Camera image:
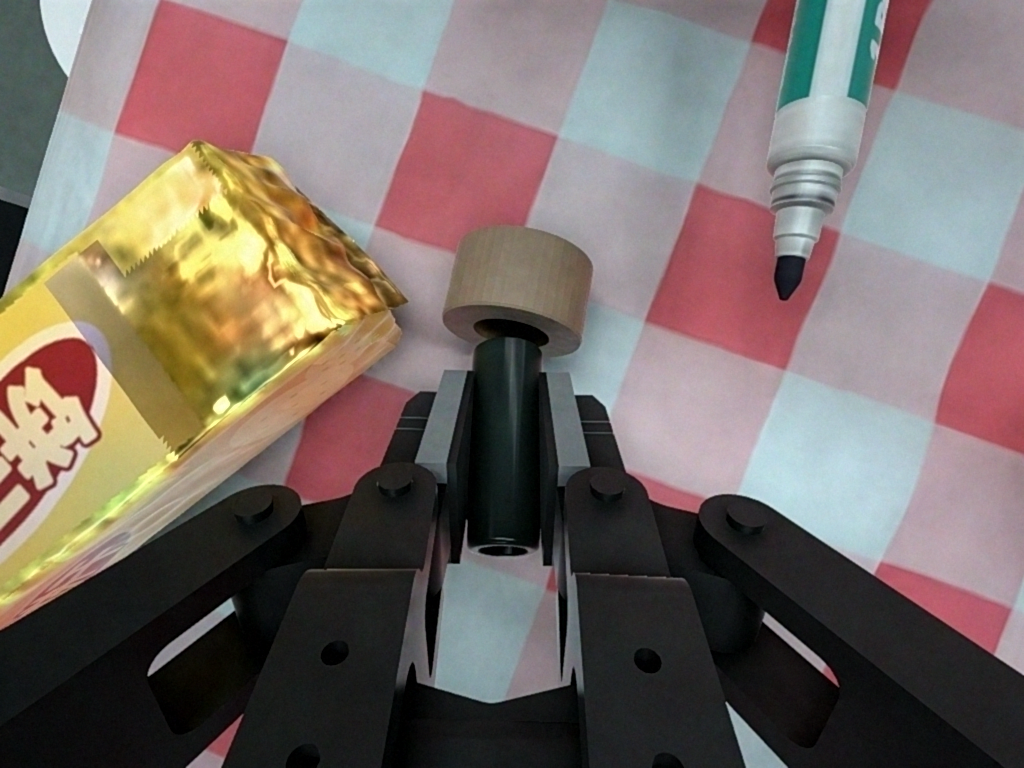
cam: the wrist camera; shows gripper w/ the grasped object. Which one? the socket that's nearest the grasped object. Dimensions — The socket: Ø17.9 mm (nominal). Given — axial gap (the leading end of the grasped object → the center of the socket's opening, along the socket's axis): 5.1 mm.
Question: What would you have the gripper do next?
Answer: Tilt the grasped object's rear end 8° to the left and 15° further from the camera, pivoting on its leading end. Then guide it straight in.
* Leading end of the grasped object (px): (507, 355)
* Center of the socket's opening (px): (511, 334)
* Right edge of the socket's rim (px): (549, 341)
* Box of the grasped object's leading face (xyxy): [472, 335, 542, 372]
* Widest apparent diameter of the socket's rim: 77 px
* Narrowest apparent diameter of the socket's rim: 26 px
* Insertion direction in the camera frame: [0.18, -0.95, 0.24]
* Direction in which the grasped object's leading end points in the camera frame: [0.02, -0.88, 0.48]
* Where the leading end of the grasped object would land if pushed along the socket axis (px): (511, 334)
